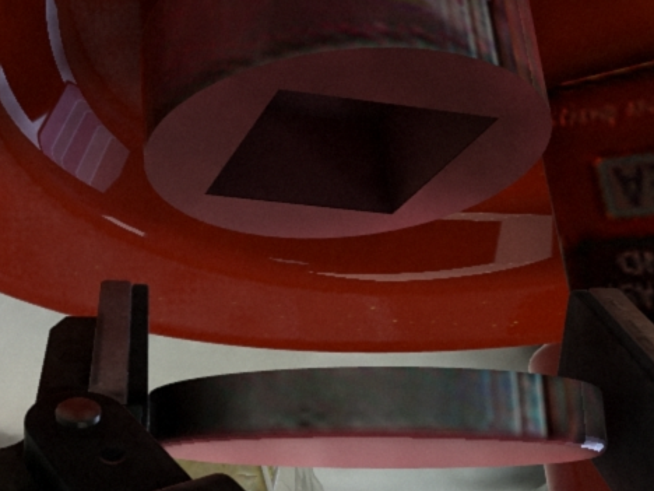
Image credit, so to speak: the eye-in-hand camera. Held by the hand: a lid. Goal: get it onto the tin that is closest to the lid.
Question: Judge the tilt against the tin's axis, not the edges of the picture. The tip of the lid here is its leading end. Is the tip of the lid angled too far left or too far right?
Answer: Too far right
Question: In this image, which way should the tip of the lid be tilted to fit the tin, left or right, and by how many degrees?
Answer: Left, 3 degrees
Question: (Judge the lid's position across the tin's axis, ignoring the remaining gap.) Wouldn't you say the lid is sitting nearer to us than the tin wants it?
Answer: No
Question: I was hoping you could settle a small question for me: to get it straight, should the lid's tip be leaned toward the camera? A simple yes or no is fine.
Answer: No
